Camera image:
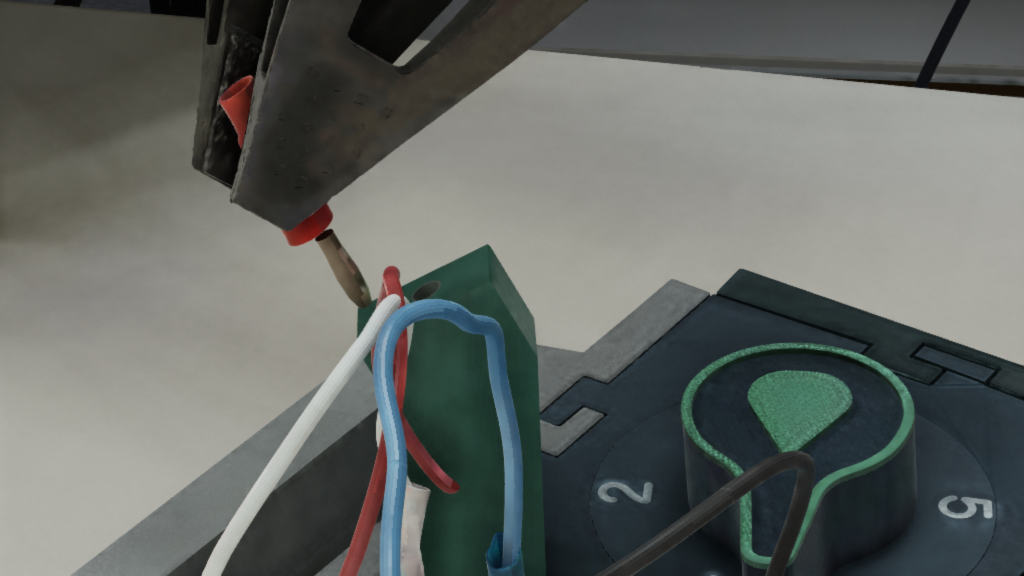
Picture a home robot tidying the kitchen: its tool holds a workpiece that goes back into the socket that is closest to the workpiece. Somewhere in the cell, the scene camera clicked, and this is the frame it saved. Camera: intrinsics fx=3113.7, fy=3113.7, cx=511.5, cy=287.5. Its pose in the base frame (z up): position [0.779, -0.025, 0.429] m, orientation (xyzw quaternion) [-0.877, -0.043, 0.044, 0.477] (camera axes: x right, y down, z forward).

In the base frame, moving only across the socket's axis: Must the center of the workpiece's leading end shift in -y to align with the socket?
No
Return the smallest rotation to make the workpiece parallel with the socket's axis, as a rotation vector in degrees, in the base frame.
[2, -2, 1]
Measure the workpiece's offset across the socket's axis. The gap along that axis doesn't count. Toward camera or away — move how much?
1 mm away from the camera.
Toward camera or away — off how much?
1 mm toward the camera.
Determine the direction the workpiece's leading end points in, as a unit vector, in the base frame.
[0.41, -0.04, -0.91]
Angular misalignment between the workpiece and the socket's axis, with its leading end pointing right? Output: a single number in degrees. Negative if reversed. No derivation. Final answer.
-3
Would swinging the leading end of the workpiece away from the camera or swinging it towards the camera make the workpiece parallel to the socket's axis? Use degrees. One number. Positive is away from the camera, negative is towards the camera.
1
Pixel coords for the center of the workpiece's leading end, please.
(365, 304)
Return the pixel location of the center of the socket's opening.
(426, 291)
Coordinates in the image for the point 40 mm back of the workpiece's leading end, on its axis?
(253, 107)
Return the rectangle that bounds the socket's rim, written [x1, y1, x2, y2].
[413, 281, 439, 300]
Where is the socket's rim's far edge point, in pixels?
(422, 285)
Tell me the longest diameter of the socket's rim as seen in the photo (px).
30 px
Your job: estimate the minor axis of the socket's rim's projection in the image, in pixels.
12 px
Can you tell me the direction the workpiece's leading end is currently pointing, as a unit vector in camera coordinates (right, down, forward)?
[0.43, 0.80, 0.41]
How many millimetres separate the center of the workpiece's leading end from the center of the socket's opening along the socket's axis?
5 mm
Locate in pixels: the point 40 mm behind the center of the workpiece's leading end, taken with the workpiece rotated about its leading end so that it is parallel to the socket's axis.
(244, 114)
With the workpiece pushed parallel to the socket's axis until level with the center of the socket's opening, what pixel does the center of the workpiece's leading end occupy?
(378, 325)
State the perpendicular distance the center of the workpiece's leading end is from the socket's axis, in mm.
10 mm
